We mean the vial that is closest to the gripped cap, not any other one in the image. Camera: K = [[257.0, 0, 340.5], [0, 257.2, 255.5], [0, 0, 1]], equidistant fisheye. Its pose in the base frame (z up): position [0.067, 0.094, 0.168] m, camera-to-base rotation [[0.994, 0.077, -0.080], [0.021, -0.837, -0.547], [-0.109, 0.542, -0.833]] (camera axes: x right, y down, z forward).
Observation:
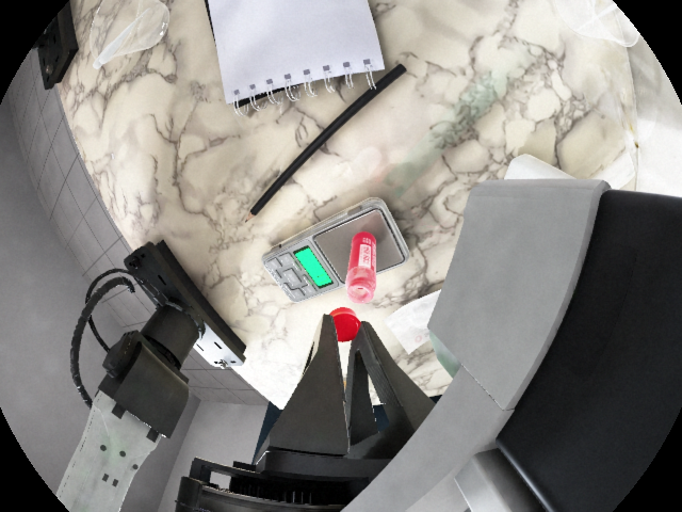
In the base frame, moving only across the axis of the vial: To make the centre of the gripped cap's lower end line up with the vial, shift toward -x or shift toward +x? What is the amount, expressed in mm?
8.6 mm +x

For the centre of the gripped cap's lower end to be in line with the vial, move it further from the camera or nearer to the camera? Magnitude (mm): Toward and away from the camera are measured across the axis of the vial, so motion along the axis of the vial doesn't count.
5.1 mm nearer

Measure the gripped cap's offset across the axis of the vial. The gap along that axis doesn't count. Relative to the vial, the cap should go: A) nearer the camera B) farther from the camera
A

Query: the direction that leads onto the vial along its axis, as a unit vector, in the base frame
[0.00, 0.00, -1.00]

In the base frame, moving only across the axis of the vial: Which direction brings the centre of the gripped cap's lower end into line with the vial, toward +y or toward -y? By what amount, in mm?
4.8 mm +y

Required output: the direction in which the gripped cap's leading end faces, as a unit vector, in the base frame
[-0.19, -0.23, -0.96]

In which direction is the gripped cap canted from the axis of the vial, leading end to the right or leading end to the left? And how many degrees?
10 degrees left

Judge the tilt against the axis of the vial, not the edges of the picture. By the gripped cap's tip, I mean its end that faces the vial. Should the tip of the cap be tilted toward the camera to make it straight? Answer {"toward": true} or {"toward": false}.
{"toward": true}

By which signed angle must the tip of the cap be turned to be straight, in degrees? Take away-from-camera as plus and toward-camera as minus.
-14°

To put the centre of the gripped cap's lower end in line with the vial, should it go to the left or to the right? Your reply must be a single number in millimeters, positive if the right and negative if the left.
+8.5

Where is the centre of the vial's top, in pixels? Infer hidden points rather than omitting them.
(360, 294)

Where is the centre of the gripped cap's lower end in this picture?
(342, 319)

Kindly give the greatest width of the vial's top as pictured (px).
27

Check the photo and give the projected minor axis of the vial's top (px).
20

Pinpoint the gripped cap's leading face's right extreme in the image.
(356, 319)

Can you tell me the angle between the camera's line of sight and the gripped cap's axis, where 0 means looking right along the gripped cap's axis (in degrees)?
35

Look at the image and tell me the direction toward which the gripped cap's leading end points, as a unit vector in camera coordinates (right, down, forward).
[-0.09, -0.34, 0.94]

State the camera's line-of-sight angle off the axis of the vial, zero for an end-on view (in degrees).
42

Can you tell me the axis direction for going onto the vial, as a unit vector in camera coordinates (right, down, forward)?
[0.11, -0.54, 0.83]

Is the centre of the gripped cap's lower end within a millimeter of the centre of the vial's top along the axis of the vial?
No

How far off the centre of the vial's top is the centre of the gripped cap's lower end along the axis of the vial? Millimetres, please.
16.0 mm

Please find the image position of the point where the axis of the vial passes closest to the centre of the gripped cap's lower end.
(358, 314)
